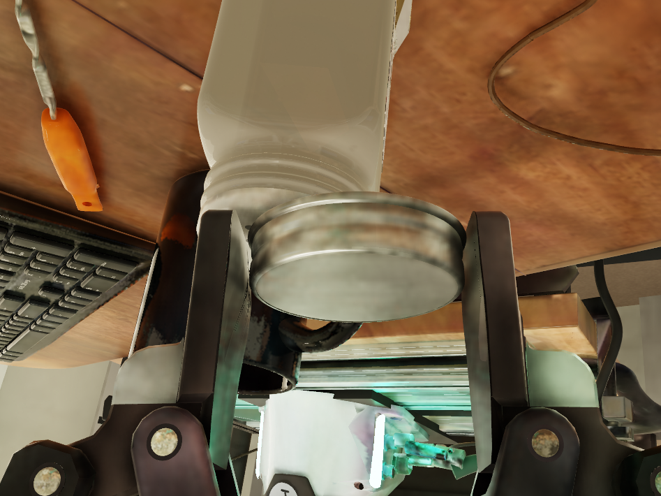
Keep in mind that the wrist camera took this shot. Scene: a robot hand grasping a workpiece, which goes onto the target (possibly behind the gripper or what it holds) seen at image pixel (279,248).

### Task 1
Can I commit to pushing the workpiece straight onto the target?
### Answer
Not yet. Tilt the workpiece's back end 6 degrees to the left, pivoting on its leading end. Shift the workpiece 16 mm to the left and 17 mm further from the camera. Then slide it straight on.
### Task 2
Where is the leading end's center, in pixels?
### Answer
[356, 240]
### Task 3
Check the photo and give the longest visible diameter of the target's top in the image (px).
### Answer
170
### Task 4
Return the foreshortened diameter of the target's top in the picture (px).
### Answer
67
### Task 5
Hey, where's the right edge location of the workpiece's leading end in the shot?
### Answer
[463, 245]
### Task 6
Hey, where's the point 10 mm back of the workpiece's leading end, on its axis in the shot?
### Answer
[356, 286]
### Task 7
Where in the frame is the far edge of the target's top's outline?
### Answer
[279, 278]
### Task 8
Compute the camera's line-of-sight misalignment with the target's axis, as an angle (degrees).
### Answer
67
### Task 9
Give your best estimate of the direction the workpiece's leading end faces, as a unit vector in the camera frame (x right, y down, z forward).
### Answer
[0.01, -0.91, 0.40]
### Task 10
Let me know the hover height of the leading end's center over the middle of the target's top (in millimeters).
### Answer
3
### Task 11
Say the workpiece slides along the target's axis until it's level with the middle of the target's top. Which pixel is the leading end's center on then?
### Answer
[358, 227]
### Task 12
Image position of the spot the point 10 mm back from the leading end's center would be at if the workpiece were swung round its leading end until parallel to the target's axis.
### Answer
[351, 285]
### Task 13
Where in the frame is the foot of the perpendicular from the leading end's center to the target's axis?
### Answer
[277, 260]
